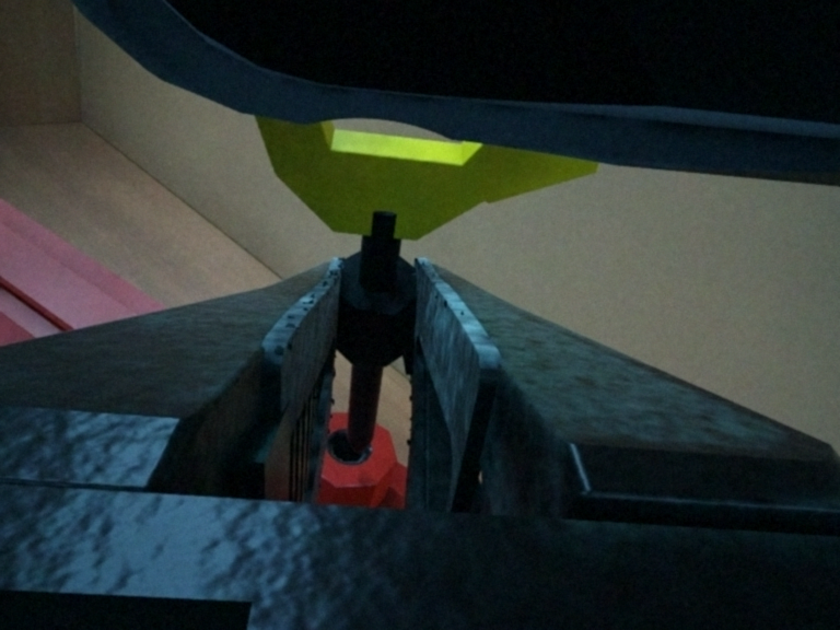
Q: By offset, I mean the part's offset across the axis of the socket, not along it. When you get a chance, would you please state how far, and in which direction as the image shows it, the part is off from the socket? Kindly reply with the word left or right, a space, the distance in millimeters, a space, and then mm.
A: right 2 mm

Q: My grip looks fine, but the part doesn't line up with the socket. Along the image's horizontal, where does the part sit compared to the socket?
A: To the right of it.

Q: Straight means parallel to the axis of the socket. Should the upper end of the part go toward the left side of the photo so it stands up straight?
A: No

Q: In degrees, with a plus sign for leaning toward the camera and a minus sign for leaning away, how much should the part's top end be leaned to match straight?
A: -12.6°

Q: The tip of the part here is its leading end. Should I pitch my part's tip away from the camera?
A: No.

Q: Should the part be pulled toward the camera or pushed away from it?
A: pushed

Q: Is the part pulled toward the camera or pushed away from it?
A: pulled

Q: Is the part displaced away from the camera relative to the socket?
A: No
